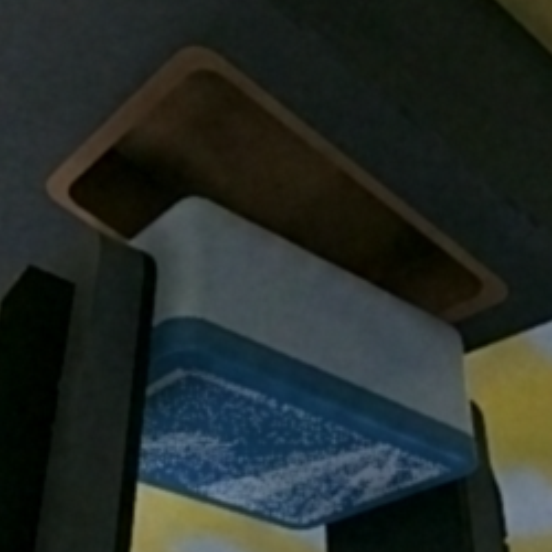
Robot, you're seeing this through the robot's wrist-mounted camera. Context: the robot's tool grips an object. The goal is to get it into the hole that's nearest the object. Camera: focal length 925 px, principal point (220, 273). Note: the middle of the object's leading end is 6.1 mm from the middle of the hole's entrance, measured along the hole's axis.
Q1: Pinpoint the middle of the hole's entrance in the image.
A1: (268, 239)
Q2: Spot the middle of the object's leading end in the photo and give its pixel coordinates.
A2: (255, 313)
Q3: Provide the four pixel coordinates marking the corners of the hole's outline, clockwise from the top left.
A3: (59, 193), (203, 59), (493, 288), (315, 366)
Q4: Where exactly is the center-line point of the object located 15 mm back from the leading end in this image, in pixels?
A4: (252, 426)
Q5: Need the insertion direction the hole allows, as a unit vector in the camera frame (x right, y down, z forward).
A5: [0.26, -0.77, 0.59]
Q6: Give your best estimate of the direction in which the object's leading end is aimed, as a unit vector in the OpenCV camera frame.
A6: [0.04, -0.83, 0.56]
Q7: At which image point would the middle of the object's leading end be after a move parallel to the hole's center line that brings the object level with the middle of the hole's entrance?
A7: (266, 275)
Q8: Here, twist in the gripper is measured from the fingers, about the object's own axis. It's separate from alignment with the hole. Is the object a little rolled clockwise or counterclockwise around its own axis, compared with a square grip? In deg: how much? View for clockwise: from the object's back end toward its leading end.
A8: 0 degrees
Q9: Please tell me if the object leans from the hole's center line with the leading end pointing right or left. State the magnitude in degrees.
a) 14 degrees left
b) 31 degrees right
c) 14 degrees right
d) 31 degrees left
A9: a
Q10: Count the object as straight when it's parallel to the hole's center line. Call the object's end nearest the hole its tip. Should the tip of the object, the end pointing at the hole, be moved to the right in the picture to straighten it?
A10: Yes
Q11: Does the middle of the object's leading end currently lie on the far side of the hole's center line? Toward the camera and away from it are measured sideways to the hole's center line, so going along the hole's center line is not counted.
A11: Yes
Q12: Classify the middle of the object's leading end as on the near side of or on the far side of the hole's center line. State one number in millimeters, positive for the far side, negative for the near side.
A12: 7
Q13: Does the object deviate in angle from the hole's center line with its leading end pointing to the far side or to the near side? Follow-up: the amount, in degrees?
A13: Near side, 1 degree
